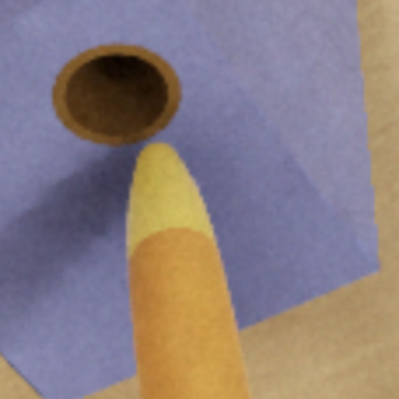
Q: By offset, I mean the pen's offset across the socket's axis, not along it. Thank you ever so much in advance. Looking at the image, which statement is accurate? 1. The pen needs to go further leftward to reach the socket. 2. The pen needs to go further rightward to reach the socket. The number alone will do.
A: 1
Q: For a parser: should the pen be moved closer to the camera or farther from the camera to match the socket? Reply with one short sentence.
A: It should be moved closer to the camera.
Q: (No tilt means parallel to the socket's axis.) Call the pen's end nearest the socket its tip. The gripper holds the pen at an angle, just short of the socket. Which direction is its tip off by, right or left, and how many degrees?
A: Left, 5 degrees
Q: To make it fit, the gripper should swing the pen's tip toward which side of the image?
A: Right
